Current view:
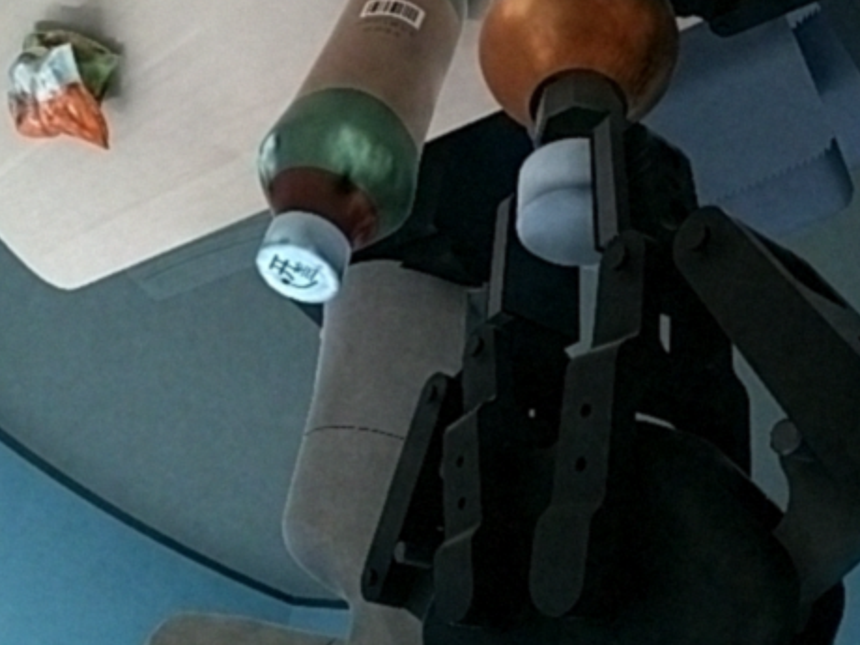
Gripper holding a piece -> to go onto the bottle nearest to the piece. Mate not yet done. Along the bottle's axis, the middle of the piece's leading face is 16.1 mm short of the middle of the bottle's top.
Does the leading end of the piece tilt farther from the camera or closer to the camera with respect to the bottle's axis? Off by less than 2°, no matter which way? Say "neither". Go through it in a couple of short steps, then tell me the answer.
Leading end at (578, 178)
10 mm back along its center line: (579, 208)
If it were straight, that would be at (578, 205)
The difference has a component of 3.1 px farther from the camera
At about 2.98 px/mm, that's 3.1 / 2.98 = 1.0 mm
Its back end leans asin(1.0 / 10) = 6° that way, so its leading end points closer to the camera
Answer: closer
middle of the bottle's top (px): (579, 138)
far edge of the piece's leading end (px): (578, 215)
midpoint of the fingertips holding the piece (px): (584, 195)
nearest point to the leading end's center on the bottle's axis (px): (579, 178)
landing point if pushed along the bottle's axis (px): (578, 137)
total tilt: 6°
